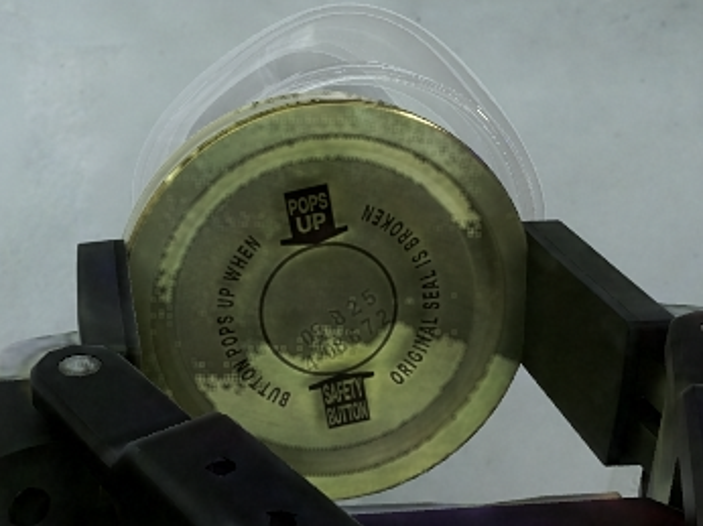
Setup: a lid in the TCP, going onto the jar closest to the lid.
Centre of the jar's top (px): [365, 235]
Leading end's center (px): [311, 290]
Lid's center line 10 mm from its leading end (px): [326, 308]
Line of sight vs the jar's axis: 11°
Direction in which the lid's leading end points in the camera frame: [-0.04, -0.20, 0.98]

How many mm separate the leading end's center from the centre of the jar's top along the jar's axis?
Unclear from nearly end-on: probably 1 to 21 mm. A side view would help.
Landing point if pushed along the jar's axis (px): [303, 274]
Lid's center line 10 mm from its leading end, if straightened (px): [317, 302]

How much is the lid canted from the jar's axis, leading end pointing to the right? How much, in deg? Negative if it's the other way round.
-7

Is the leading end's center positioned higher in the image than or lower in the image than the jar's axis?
Lower

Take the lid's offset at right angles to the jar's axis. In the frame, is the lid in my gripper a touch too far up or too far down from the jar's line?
down

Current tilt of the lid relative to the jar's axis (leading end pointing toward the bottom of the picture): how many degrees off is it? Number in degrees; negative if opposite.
-6

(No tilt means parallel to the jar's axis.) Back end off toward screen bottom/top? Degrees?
Toward screen bottom, 6°
